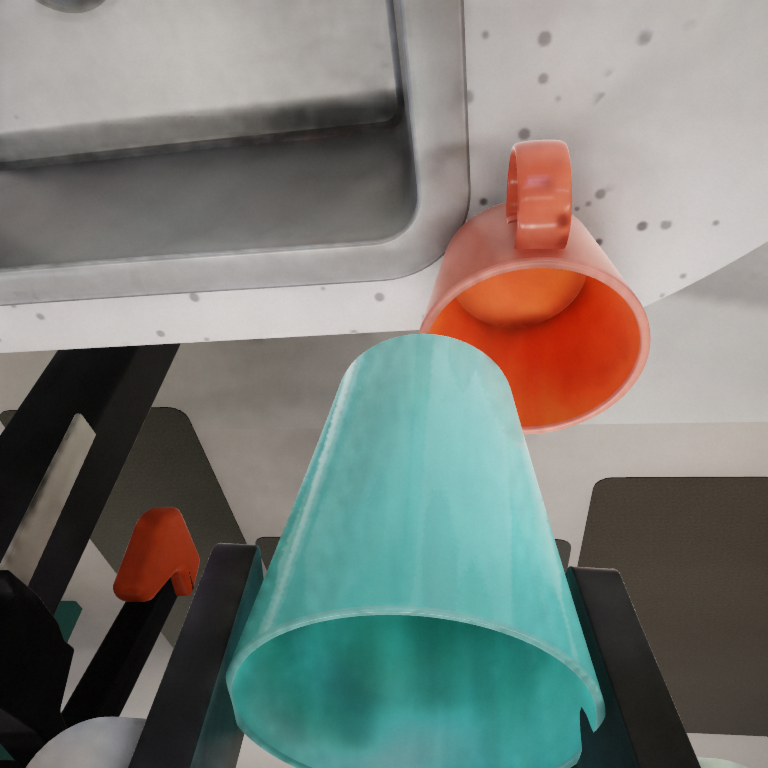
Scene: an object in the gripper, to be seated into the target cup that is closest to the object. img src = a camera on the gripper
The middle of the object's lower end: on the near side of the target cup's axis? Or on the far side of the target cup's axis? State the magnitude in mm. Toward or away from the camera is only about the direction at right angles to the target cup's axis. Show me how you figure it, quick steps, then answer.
Leading end at [424, 404], target cup at [529, 358]
Gap along the axis ≈ 28.7 mm
Pushed straight in, it lands at [427, 321]
Its miss has a component of 43.2 px to the near side
Scale that way ≈ 3.08 px/mm
Offset = 43.2 / 3.08 = 14.0 mm
Answer: near side, 14.0 mm

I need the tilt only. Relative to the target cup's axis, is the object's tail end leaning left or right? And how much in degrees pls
right, 1°

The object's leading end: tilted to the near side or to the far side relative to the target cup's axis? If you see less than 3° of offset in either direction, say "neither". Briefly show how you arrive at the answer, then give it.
If it were straight, the object would be seen about 45° from end-on
It's seen about 39° from end-on
Its tail end leans 45 - 39 = 6° to the near side, so its leading end points to the far side
Answer: far side
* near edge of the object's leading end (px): [415, 330]
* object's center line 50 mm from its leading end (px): [415, 613]
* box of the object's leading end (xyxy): [338, 330, 512, 467]
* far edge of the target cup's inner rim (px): [528, 430]
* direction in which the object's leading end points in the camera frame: [0.08, -0.60, 0.80]
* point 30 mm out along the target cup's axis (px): [542, 448]
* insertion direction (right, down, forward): [0.08, -0.69, 0.72]
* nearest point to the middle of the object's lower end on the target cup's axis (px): [541, 443]
